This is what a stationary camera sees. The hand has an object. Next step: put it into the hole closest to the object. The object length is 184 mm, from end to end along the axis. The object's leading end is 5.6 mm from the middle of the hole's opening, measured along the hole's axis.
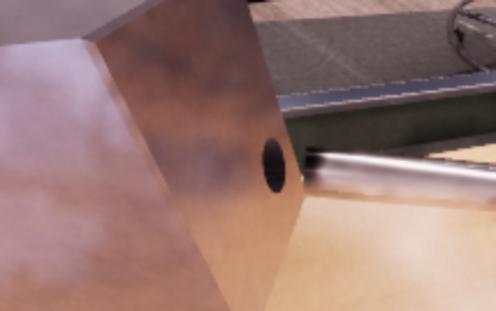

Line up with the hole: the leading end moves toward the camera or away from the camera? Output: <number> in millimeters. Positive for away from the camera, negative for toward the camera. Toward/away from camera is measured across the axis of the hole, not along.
3.1
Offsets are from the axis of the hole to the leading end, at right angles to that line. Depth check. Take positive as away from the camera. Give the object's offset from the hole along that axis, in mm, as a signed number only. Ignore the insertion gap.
-3.1
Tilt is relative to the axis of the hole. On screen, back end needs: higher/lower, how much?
Higher, 10.0°
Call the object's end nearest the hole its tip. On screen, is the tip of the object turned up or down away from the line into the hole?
up
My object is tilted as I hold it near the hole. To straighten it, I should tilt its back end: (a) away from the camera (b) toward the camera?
b
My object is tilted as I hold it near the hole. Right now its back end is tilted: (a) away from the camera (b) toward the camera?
a
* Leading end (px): [304, 170]
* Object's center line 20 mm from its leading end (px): [433, 181]
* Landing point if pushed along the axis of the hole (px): [268, 173]
